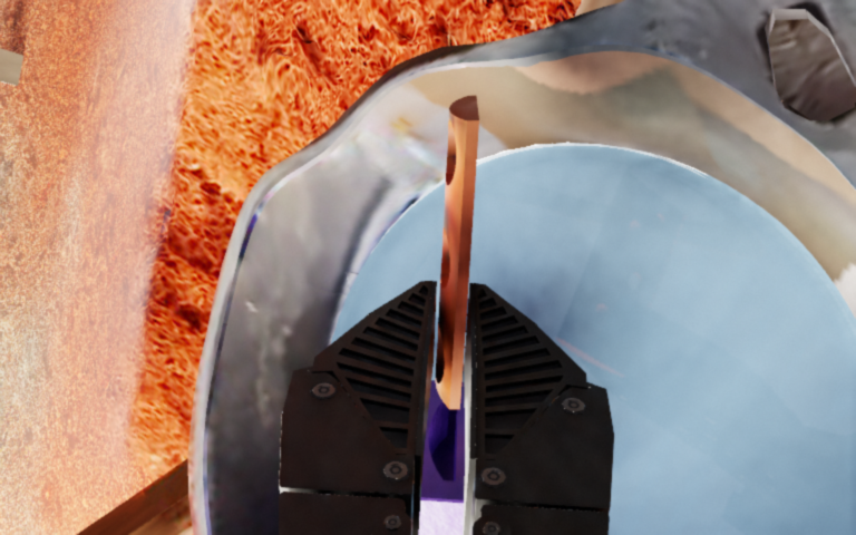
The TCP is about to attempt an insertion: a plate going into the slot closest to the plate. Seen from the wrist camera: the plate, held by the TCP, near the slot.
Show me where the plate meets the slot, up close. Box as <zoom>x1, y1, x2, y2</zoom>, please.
<zoom>190, 5, 720, 535</zoom>
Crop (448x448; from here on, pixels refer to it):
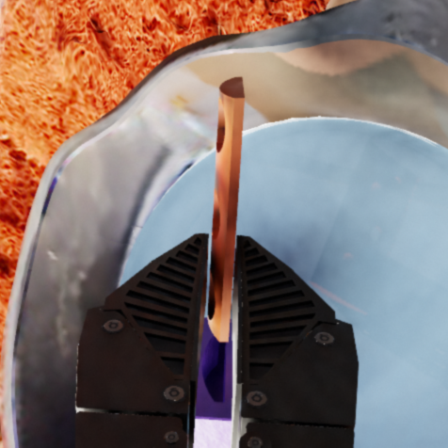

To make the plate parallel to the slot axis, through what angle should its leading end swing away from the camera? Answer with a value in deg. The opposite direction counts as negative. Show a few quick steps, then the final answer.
Leading end at [218, 313]
50 mm back along its center line: [225, 170]
If it were straight, that would be at [226, 181]
The difference has a component of 13.0 px farther from the camera
At about 1.5 px/mm, that's 13.0 / 1.5 = 8.7 mm
Its back end leans asin(8.7 / 50) = 10° that way, so its leading end points closer to the camera
Final answer: +10

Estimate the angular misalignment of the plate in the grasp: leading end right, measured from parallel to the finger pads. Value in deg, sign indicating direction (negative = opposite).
0

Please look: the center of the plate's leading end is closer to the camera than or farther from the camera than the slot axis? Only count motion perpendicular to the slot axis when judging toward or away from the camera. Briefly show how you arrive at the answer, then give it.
Leading end at [218, 313], slot at [213, 362]
Gap along the axis ≈ 24.9 mm
Pushed straight in, it lands at [214, 367]
Its miss has a component of 4.9 px closer to the camera
Scale that way ≈ 2.0 px/mm
Offset = 4.9 / 2.0 = 2.4 mm
Final answer: Closer
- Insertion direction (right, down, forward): [-0.03, 0.85, 0.52]
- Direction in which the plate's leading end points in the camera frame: [-0.03, 0.93, 0.36]
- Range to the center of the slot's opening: 22.4 cm
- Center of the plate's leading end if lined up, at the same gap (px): [217, 309]
